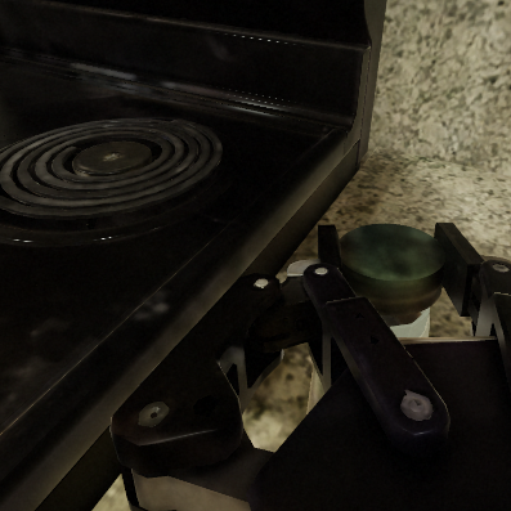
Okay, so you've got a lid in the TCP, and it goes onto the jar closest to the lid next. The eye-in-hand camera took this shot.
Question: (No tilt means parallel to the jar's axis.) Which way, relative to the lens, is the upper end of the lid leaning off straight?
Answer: Away from the lens

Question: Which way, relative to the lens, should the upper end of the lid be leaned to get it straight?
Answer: Toward the lens

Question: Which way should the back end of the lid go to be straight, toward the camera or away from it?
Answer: Toward the camera, by 7.8°.

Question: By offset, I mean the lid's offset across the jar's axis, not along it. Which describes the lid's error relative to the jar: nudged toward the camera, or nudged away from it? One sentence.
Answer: It's nudged away from the camera.

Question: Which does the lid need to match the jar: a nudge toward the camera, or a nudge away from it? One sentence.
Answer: It needs a nudge toward the camera.

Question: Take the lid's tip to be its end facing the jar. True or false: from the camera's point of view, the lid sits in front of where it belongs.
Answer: False

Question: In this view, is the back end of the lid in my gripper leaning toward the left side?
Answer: Yes

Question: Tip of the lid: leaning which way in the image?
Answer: Right

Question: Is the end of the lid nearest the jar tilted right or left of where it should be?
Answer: right
